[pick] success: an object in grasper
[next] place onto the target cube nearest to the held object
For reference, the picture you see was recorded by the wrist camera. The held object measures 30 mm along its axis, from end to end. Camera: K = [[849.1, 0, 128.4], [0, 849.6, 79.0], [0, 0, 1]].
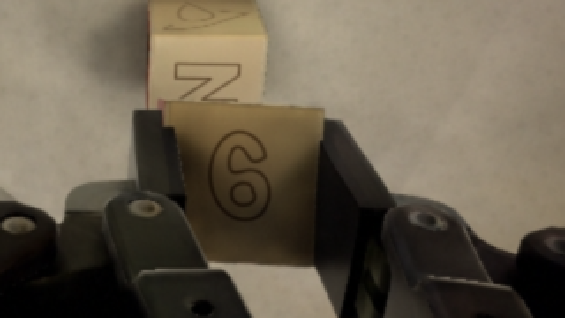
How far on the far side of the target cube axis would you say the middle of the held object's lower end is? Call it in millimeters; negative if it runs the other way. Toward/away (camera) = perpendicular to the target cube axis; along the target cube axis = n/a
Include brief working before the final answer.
Leading end at x=221, y=169, target cube at x=206, y=89
Gap along the axis ≈ 35.2 mm
Pushed straight on, it lands at x=208, y=97
Its miss has a component of 8.3 px further from the camera
Scale that way ≈ 3.49 px/mm
Offset = 8.3 / 3.49 = 2.4 mm
Answer: 2.4
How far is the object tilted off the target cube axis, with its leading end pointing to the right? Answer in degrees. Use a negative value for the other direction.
-6
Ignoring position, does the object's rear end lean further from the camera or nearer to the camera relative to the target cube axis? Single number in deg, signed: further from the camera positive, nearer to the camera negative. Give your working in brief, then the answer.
Leading end at x=221, y=169
20 mm back along its center line: x=233, y=178
If it were straight, that would be at x=230, y=222
The difference has a component of 36.5 px nearer to the camera
At about 4.27 px/mm, that's 36.5 / 4.27 = 8.5 mm
Its rear end leans asin(8.5 / 20) = 25° that way, so its leading end points further from the camera
Answer: -25
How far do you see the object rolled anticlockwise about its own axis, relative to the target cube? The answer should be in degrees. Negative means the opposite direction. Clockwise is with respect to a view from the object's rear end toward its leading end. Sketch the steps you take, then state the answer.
Across its leading end, its midline runs from x=217, y=236 to x=224, y=101
Matched to the target cube, that would run from x=220, y=237 to x=222, y=101
So it's rolled about 2° clockwise
Answer: -2
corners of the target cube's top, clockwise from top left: x=149, y=34, x=269, y=36, x=259, y=141, x=146, y=139
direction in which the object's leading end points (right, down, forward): [-0.01, 0.01, 1.00]
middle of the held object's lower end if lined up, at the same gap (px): x=218, y=160
